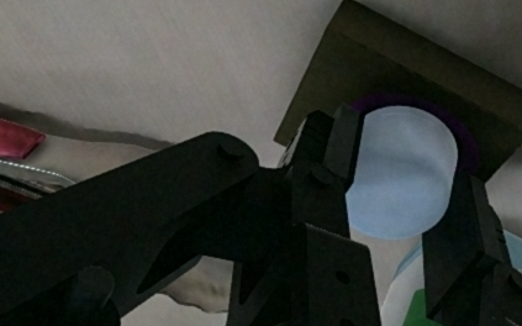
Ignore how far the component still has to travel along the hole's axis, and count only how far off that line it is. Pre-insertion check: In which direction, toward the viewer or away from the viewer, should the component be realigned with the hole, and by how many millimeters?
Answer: Away from the viewer, 4.1 mm
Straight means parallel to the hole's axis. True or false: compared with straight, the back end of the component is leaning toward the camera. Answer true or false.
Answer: true
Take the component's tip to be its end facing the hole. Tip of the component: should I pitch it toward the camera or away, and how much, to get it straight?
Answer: Toward, 12°
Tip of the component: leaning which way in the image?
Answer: Left
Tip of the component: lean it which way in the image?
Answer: Right
